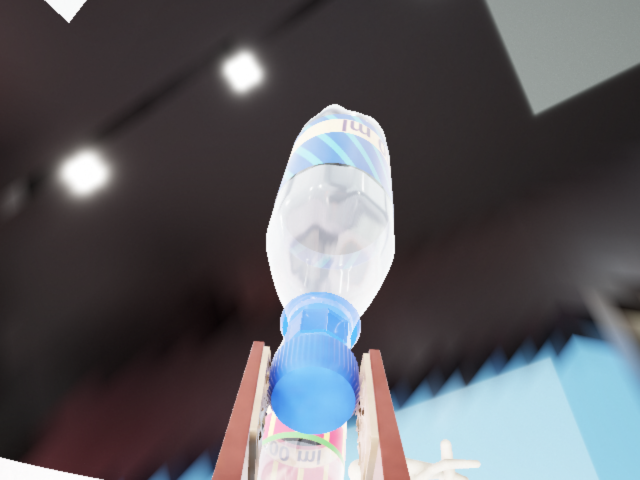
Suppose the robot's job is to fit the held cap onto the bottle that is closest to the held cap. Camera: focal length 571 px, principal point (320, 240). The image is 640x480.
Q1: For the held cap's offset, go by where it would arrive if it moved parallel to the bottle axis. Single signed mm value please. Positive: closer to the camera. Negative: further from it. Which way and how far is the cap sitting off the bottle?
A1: 3.0

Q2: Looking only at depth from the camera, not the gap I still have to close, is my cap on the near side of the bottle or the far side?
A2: It's on the near side.

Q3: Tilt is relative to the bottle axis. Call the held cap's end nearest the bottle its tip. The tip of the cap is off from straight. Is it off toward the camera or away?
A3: away

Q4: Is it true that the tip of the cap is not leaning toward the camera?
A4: Yes

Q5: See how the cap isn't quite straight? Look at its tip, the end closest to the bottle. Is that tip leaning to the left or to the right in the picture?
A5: Left
